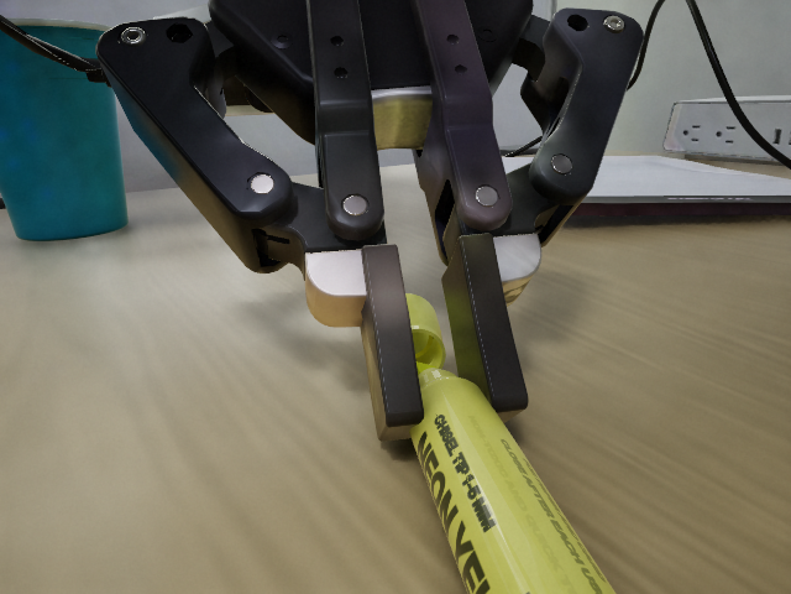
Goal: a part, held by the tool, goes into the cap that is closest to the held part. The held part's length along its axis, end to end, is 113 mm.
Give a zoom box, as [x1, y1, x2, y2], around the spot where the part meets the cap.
[340, 280, 500, 440]
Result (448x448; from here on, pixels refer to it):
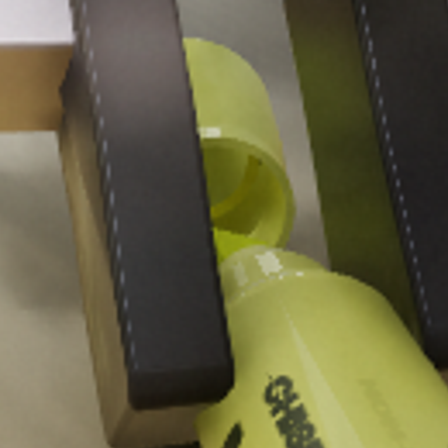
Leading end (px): (222, 242)
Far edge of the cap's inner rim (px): (235, 277)
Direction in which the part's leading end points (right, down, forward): [-0.17, -0.32, 0.93]
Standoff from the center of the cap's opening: 6 mm

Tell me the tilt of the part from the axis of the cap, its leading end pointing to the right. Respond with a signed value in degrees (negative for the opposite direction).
-3

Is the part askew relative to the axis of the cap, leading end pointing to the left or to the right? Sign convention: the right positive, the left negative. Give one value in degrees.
-3

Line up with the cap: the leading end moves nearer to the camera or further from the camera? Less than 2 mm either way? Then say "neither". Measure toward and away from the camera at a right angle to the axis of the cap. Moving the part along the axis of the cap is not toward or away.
neither

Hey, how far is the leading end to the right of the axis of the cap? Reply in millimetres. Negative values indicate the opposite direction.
0

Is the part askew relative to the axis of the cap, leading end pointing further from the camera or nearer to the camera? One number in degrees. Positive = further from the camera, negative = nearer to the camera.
-2

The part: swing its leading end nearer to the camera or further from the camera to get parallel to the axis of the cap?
Further
